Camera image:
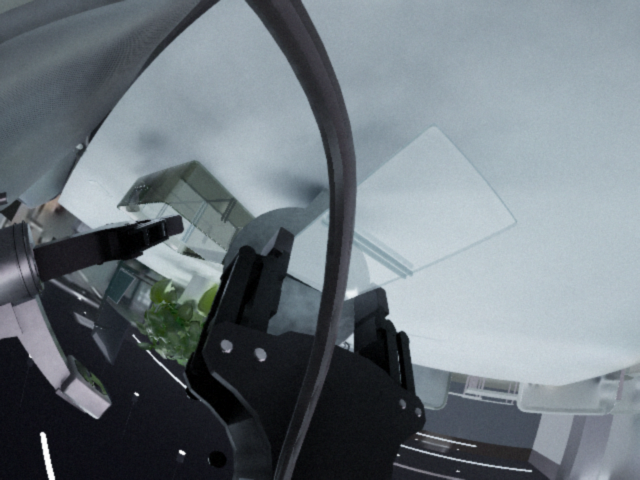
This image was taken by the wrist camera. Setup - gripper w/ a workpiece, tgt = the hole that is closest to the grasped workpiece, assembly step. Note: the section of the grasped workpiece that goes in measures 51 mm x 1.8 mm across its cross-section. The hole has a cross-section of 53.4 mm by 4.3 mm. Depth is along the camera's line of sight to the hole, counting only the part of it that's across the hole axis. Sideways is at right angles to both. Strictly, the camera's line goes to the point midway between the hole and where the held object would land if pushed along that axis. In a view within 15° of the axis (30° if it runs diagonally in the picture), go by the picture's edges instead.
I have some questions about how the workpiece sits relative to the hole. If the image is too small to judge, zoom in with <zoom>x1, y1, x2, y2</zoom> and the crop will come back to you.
<zoom>200, 110, 570, 480</zoom>
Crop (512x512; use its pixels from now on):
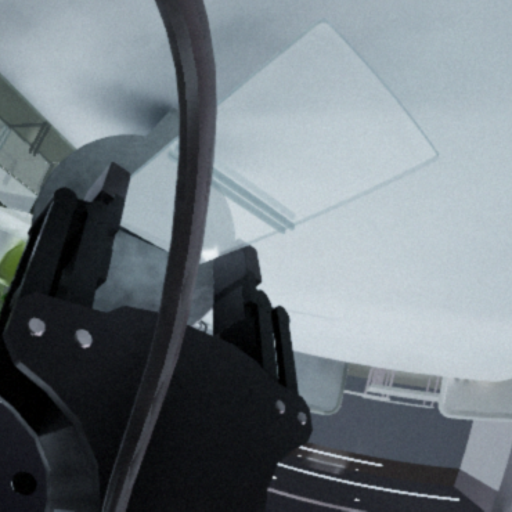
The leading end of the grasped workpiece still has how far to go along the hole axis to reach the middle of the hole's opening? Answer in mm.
5.1 mm
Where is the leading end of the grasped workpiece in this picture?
(146, 238)
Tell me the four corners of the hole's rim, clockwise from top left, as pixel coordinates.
(86, 203), (196, 254), (193, 263), (81, 212)
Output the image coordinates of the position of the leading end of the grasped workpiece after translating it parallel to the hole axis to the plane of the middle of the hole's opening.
(143, 240)
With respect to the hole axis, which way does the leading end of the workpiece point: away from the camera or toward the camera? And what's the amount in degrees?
toward, 16 degrees
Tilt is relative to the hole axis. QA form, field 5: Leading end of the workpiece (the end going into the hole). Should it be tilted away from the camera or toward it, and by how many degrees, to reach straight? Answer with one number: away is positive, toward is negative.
16°
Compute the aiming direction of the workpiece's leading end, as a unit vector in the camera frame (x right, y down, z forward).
[-0.54, 0.39, 0.75]
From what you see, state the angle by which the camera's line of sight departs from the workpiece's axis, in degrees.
35 degrees
